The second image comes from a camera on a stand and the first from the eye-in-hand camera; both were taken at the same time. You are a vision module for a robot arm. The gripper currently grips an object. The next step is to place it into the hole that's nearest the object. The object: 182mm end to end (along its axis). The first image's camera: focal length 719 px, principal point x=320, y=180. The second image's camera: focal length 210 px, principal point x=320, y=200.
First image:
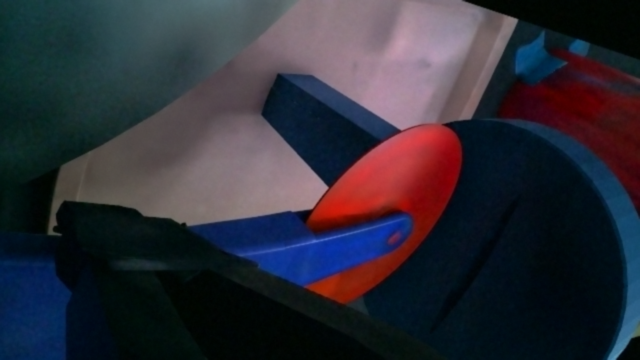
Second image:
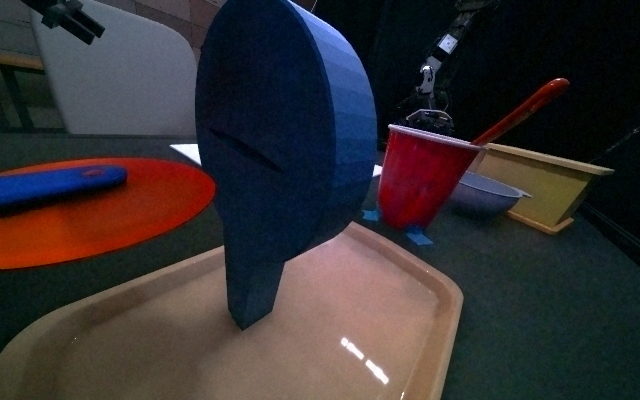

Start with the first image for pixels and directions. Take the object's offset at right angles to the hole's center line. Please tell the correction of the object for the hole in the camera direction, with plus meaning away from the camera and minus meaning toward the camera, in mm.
-1 mm
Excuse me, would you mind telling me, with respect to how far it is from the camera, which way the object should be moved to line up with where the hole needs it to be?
Nearer the camera
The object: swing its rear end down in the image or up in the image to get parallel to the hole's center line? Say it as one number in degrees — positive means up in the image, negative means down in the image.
-3
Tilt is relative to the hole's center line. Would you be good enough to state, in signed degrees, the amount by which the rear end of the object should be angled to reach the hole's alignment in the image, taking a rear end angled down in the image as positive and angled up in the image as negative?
+3°
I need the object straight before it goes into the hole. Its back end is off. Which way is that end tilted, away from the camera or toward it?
Away from the camera.
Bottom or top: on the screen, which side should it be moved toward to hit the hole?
bottom
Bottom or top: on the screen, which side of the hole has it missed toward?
top
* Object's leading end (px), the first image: x=441, y=213
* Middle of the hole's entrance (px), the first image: x=473, y=267
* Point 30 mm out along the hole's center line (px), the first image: x=418, y=287
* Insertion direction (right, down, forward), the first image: [0.64, -0.08, 0.77]
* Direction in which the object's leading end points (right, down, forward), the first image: [0.67, -0.03, 0.74]
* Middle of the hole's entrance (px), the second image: x=239, y=146
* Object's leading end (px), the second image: x=209, y=176
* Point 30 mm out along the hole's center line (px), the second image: x=127, y=148
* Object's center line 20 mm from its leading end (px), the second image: x=144, y=186
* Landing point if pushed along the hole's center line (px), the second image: x=226, y=174
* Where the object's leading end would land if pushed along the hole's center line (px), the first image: x=452, y=210
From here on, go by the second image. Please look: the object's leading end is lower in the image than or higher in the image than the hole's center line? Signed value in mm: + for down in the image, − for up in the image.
10
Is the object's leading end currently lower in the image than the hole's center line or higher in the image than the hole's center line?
Lower
